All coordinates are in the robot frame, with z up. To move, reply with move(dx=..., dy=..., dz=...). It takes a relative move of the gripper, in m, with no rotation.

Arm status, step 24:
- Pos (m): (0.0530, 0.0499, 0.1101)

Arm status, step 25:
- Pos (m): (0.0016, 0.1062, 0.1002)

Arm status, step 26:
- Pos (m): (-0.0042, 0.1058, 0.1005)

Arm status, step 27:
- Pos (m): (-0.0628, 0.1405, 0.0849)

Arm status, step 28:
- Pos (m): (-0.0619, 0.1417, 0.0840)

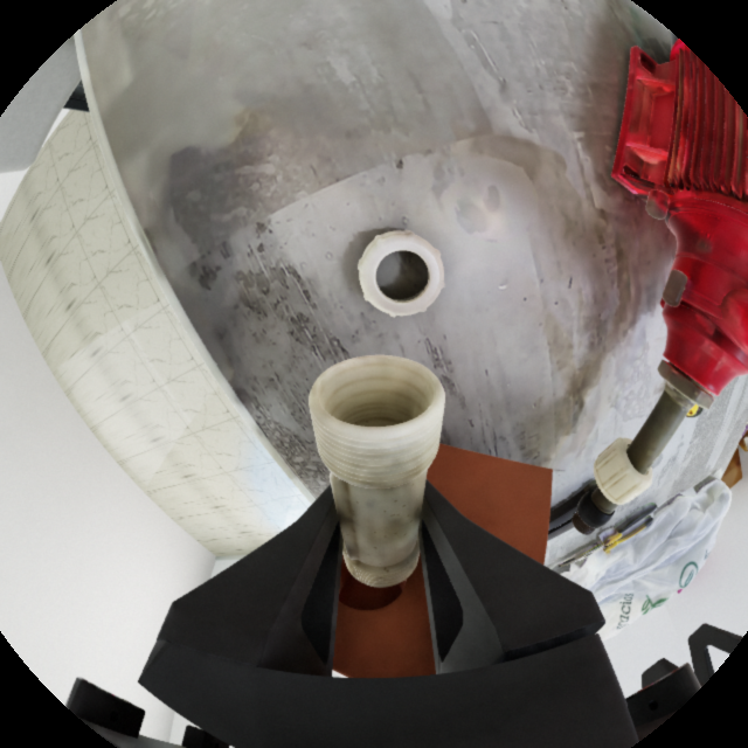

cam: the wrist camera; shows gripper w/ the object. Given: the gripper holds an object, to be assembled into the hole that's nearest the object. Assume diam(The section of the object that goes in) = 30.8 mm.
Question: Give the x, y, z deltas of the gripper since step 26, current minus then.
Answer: (-0.0577, 0.0359, -0.0165)
